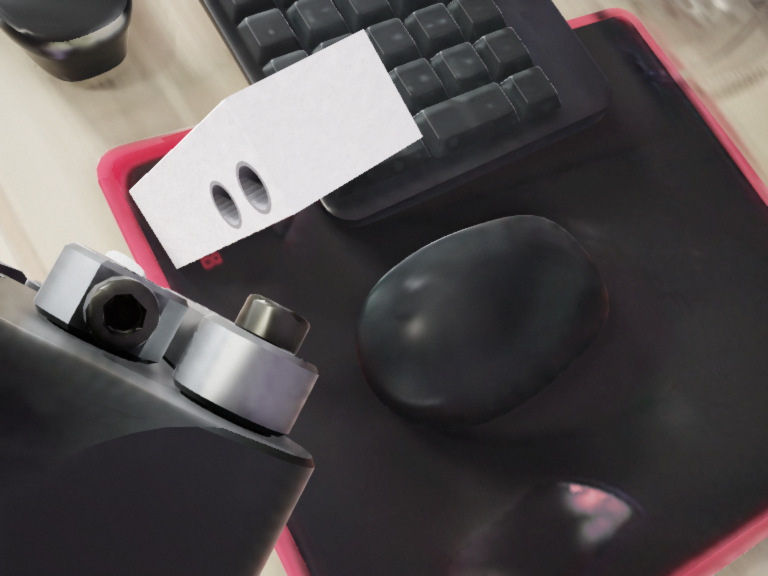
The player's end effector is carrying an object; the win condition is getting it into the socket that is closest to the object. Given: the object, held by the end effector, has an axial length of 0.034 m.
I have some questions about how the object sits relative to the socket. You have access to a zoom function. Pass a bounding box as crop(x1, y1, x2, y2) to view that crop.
crop(70, 110, 320, 360)
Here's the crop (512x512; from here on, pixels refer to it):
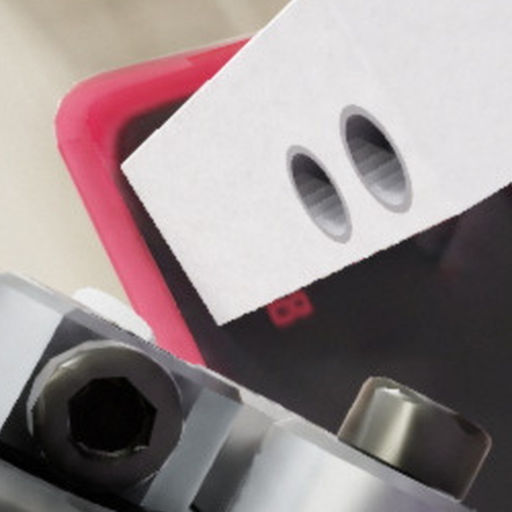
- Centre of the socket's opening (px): (375, 160)
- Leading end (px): (123, 311)
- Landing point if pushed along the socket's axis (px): (378, 165)

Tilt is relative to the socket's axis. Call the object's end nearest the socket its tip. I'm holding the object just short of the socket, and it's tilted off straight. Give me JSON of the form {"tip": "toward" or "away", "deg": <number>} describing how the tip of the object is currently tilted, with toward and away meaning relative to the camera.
{"tip": "away", "deg": 8}

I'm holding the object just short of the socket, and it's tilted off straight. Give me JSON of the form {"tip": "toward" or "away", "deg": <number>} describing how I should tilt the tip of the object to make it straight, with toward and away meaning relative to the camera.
{"tip": "toward", "deg": 8}

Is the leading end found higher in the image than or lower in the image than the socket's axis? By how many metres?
0.0007 m lower

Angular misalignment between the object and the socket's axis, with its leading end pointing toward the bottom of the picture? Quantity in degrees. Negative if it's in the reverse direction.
-21

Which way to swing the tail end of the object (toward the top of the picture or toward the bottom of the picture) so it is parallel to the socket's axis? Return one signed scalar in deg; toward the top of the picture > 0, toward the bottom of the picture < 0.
21
